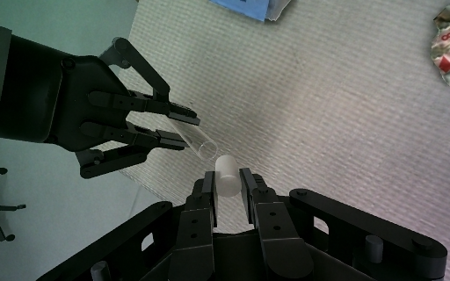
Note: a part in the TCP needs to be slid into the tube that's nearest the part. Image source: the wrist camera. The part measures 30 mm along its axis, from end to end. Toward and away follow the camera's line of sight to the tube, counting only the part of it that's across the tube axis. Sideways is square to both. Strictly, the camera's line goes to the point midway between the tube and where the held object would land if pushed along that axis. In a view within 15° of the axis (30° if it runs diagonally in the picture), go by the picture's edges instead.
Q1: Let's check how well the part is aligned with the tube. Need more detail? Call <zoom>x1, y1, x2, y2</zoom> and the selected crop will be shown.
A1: <zoom>160, 110, 260, 210</zoom>
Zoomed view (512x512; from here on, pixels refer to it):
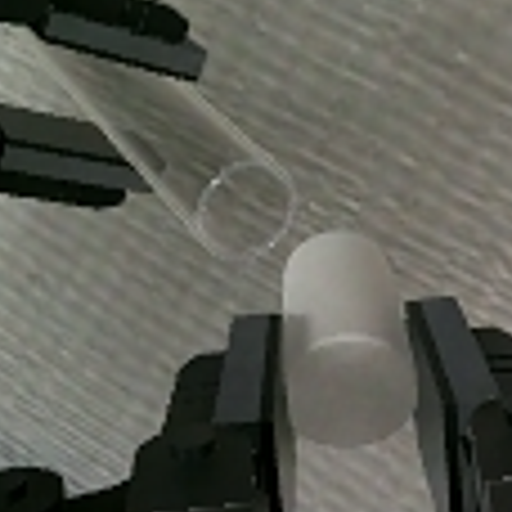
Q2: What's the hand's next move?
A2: Swing the part's rear end 21° toward the top of the picture and 15° to the far side, pivoting on its leading end. Shift the part 3.1 mm toward the bottom of the picture and 4.9 mm to the far side. Then slide it straight in.
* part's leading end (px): (336, 271)
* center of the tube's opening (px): (248, 211)
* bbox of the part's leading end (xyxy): [284, 227, 388, 314]
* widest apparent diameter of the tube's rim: 97 px
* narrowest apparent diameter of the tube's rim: 77 px
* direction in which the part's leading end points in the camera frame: [-0.06, -0.47, 0.88]
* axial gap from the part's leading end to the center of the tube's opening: 33.5 mm
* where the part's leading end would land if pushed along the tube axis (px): (245, 184)
